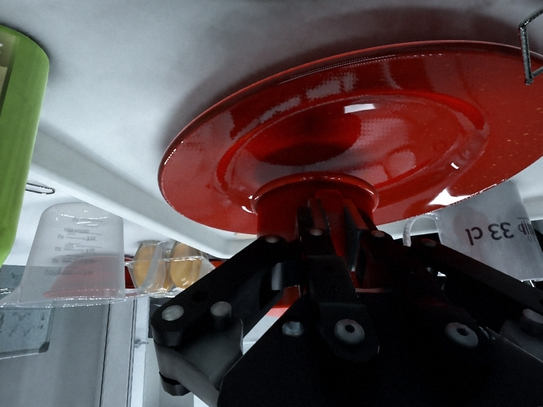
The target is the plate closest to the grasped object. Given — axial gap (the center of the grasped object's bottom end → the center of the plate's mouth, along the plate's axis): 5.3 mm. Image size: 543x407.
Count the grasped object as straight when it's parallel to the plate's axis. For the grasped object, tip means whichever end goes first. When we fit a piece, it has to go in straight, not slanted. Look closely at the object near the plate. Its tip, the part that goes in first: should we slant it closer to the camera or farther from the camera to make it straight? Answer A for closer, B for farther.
A
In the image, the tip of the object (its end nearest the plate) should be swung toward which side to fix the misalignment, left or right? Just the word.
left
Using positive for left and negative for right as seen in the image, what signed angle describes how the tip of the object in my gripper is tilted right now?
-5.0°
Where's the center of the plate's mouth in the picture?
(348, 188)
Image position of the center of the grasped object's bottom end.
(313, 200)
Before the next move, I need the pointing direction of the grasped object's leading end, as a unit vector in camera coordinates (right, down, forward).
[0.03, -0.91, 0.41]
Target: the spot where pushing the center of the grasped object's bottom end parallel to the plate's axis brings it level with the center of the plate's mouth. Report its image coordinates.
(312, 193)
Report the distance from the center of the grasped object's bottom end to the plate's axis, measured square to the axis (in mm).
26.3 mm
